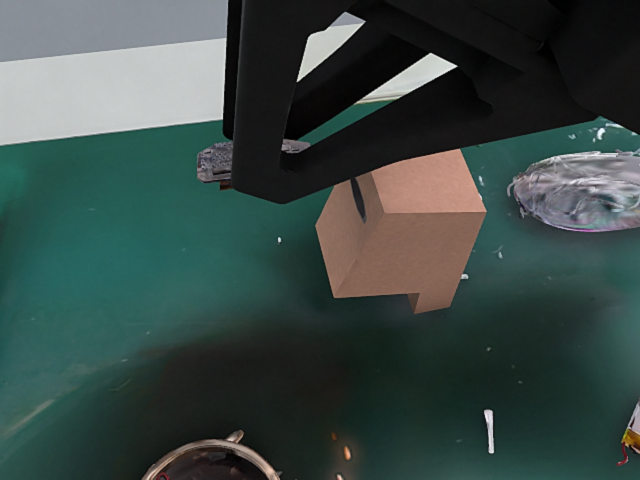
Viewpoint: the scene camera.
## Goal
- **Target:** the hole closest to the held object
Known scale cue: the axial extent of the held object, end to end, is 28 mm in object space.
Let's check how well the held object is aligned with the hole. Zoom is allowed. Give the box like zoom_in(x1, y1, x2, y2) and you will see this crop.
zoom_in(90, 0, 440, 350)
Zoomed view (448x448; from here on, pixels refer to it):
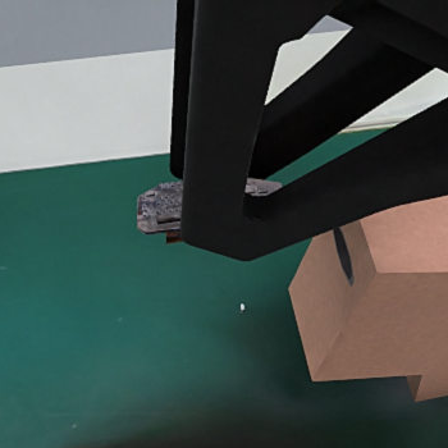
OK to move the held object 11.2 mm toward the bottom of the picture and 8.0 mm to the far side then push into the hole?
Not yet. Tilt the held object's tail end 9° toward the top of the picture and 9° to the near side, pivoting on its leading end. Then make that move, and guide it straight in.
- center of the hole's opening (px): (342, 249)
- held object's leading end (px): (283, 192)
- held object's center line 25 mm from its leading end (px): (153, 211)
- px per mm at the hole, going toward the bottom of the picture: 4.8
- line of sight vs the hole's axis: 66°
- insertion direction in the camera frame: [0.94, -0.03, 0.35]
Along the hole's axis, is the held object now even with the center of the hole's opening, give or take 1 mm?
no
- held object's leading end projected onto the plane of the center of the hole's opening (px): (359, 194)
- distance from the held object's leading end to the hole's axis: 13.7 mm
